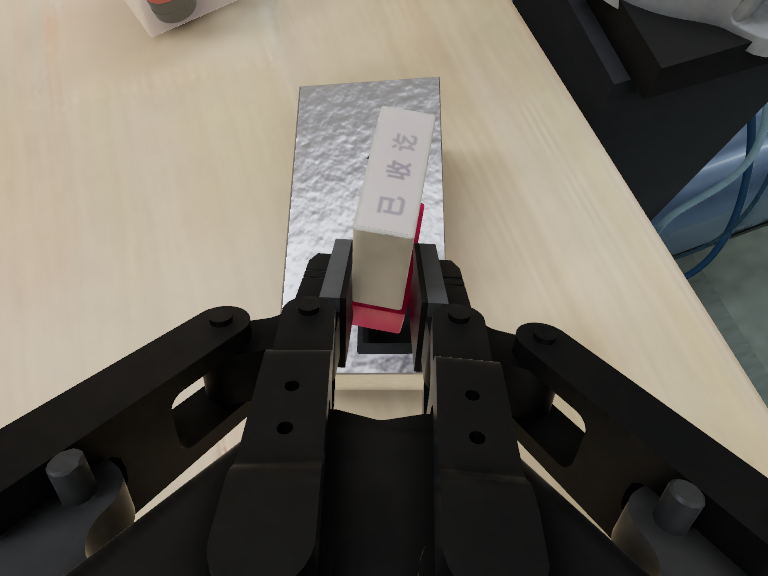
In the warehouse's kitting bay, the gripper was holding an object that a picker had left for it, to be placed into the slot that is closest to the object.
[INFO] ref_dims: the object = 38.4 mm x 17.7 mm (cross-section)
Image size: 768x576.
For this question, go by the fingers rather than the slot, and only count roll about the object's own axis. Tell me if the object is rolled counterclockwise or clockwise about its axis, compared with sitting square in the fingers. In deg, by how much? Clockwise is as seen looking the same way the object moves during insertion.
7.9° clockwise
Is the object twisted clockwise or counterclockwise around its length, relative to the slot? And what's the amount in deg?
9.7° clockwise
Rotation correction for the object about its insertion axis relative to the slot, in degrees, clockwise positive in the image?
-9.7
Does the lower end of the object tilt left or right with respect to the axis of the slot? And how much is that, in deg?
8.7° left
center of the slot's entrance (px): (388, 292)
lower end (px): (384, 277)
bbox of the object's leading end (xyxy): [348, 225, 417, 334]
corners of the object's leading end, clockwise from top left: (370, 225), (417, 234), (399, 334), (348, 324)
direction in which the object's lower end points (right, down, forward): [-0.04, 0.35, 0.94]
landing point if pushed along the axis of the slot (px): (389, 292)
